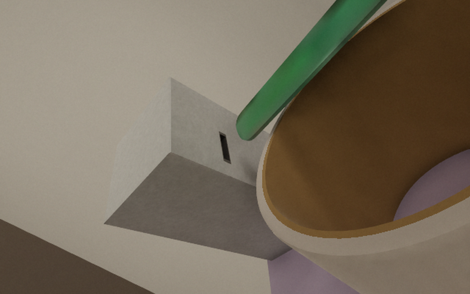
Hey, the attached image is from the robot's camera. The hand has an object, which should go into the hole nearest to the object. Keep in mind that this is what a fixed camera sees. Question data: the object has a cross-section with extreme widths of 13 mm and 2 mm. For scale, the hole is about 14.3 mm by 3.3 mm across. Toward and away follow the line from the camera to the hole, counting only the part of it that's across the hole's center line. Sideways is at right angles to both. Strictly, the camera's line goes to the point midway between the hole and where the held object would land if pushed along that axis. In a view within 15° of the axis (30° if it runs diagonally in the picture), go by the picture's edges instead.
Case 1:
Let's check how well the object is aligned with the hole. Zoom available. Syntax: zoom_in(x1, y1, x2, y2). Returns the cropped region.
zoom_in(190, 20, 360, 190)
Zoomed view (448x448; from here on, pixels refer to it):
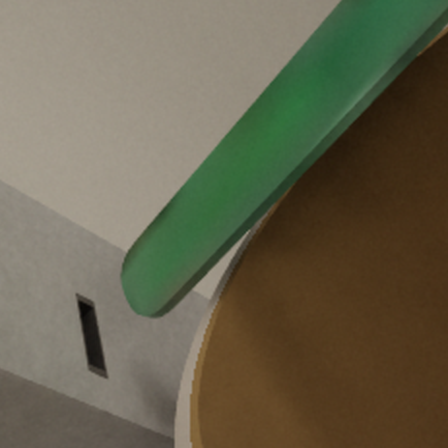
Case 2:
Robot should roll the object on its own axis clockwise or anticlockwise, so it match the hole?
clockwise
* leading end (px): (130, 299)
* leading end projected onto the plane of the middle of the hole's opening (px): (93, 334)
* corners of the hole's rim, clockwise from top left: (78, 299), (93, 307), (105, 371), (89, 364)
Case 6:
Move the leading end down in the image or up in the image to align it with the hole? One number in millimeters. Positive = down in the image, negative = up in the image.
0
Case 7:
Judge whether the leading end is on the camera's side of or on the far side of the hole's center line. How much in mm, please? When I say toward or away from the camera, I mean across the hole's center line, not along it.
0 mm
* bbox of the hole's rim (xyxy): [78, 299, 105, 371]
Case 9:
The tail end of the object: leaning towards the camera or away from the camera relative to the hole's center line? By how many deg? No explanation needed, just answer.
towards, 5°
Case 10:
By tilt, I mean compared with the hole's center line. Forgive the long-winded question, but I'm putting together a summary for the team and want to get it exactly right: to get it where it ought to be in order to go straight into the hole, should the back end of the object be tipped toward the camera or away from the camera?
Away
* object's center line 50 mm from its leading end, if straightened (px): (397, 50)
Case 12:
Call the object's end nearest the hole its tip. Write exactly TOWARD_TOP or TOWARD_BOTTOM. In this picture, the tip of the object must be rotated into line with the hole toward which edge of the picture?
TOWARD_TOP
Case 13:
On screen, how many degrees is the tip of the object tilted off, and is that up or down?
4°, down
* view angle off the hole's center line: 60°
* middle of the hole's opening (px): (91, 334)
